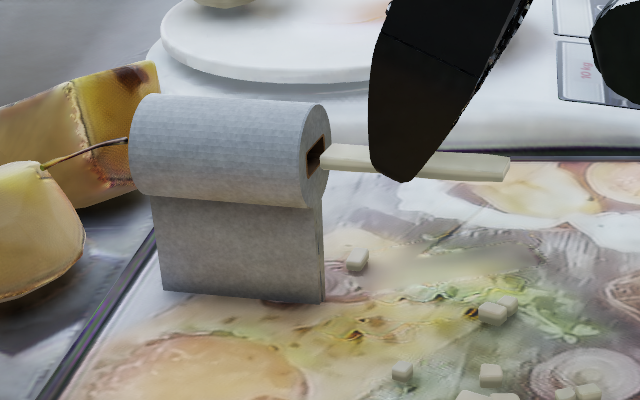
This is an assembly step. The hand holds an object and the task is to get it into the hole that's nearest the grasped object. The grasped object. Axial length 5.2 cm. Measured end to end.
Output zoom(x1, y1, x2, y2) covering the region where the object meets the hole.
zoom(240, 0, 480, 240)
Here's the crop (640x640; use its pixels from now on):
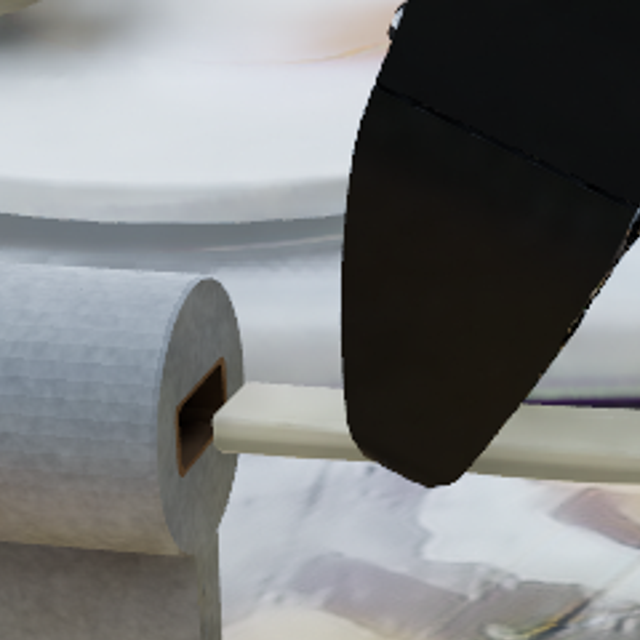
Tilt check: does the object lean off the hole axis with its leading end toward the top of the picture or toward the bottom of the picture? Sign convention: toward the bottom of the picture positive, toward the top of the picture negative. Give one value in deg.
-0.5
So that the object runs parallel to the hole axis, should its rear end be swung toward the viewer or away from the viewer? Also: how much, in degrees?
0.6° away
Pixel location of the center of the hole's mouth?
(201, 416)
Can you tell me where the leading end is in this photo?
(226, 415)
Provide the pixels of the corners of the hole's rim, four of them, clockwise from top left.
(221, 359), (224, 420), (181, 473), (177, 410)
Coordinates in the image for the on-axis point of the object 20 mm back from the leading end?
(408, 430)
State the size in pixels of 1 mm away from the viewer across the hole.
2.9
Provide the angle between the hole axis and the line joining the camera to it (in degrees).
72.0
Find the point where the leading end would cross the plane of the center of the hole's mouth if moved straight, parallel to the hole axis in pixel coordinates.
(206, 414)
